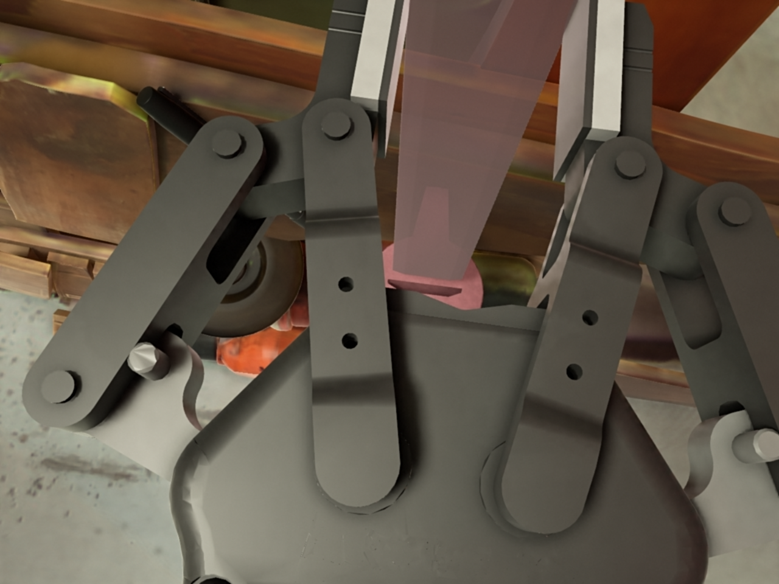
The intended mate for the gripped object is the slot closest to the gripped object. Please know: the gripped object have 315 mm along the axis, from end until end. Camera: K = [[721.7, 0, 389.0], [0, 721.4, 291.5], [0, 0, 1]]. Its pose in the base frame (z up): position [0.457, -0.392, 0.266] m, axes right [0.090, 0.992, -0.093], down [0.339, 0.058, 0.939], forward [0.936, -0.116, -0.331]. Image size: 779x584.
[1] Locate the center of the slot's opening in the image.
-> (424, 288)
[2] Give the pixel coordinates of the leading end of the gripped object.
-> (427, 275)
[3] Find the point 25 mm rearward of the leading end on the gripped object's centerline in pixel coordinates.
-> (430, 261)
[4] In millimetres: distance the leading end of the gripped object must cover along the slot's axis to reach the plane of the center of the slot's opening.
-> 10.8 mm
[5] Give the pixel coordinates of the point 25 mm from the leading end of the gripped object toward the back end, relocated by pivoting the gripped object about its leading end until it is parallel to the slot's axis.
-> (430, 256)
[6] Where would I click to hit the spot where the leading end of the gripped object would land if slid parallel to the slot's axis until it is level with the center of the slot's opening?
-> (425, 282)
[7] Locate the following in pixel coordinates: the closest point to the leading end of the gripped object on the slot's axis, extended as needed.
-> (425, 281)
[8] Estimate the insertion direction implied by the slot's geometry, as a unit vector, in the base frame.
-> [1.00, -0.10, 0.00]
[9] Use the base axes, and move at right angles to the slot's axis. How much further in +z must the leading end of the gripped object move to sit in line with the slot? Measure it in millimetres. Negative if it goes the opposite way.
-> 3.4
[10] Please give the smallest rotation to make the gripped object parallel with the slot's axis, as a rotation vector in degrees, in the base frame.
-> [-1, -5, 1]
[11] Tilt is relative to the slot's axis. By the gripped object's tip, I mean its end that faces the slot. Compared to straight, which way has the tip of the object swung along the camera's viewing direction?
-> Away from the camera
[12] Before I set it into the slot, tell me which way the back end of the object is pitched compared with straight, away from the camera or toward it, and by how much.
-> Toward the camera by 5°
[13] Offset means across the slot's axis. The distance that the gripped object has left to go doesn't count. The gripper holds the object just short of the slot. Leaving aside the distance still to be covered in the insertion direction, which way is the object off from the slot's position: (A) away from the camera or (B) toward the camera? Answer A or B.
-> A
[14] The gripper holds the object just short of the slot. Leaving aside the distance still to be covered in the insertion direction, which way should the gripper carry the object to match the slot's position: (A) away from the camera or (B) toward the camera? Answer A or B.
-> B
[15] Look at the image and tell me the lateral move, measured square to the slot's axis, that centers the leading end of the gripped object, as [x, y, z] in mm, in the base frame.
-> [0.0, -0.5, 3.4]
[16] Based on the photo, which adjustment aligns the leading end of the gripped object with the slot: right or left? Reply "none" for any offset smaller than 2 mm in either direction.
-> none
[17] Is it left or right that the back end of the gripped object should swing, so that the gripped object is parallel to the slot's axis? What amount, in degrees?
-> 1° left
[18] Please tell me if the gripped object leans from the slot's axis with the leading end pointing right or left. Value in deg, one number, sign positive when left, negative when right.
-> 1
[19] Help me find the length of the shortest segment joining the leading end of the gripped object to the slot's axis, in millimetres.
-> 3.4
